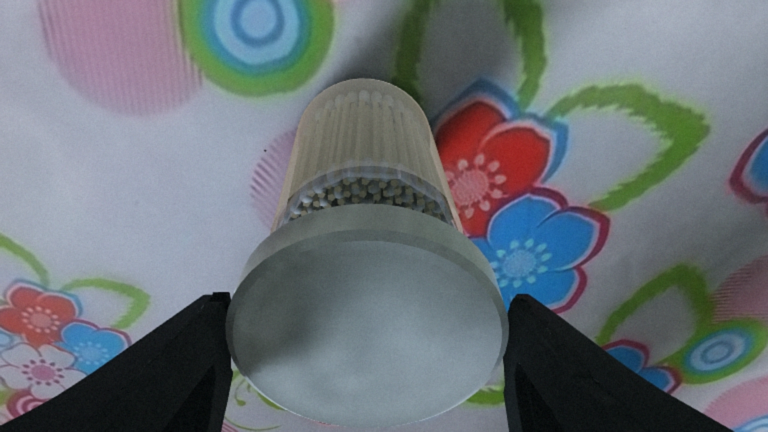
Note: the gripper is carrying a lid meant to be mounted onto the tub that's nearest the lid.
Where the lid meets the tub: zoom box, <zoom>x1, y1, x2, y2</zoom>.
<zoom>170, 12, 590, 432</zoom>
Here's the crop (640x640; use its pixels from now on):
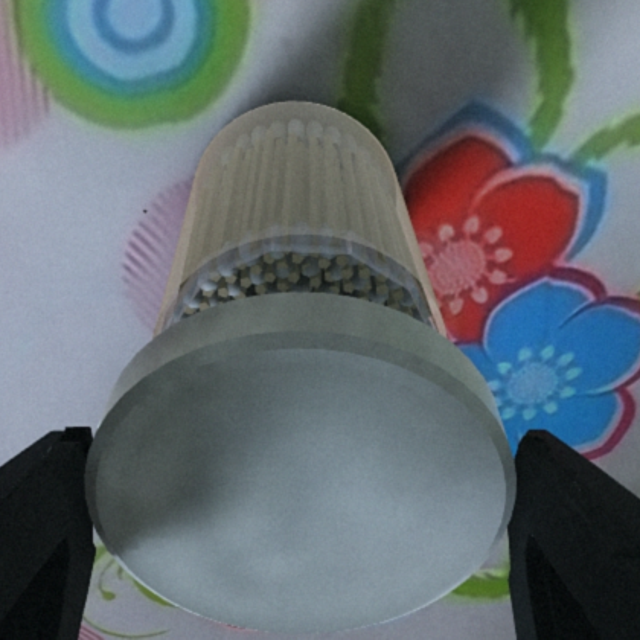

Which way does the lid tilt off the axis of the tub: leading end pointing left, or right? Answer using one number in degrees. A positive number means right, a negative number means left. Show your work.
Leading end at x=303, y=460
10 mm back along its center line: x=303, y=517
If it were straight, that would be at x=305, y=516
The difference has a component of 2.2 px left
At about 7.92 px/mm, that's 2.2 / 7.92 = 0.3 mm
Its back end leans asin(0.3 / 10) = 2° that way, so its leading end points right
Final answer: 2

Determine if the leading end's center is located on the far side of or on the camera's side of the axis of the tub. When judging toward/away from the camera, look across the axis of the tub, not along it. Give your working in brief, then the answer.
Leading end at x=303, y=460, tub at x=301, y=368
Gap along the axis ≈ 30.8 mm
Pushed straight on, it lands at x=299, y=335
Its miss has a component of 32.9 px towards the camera
Scale that way ≈ 4.61 px/mm
Offset = 32.9 / 4.61 = 7.1 mm
Final answer: Camera's side

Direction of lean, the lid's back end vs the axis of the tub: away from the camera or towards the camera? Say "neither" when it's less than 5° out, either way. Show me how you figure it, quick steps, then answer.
If it were straight, the lid would be seen about 44° from end-on
It's seen about 45° from end-on
Its back end leans 45 - 44 = 1° away from the camera, so its leading end points towards the camera
Final answer: neither

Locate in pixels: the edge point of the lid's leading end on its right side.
x=503, y=456

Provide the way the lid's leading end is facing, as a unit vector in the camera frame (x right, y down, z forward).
[-0.02, -0.55, 0.84]

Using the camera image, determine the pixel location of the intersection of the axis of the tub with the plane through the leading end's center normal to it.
x=305, y=497
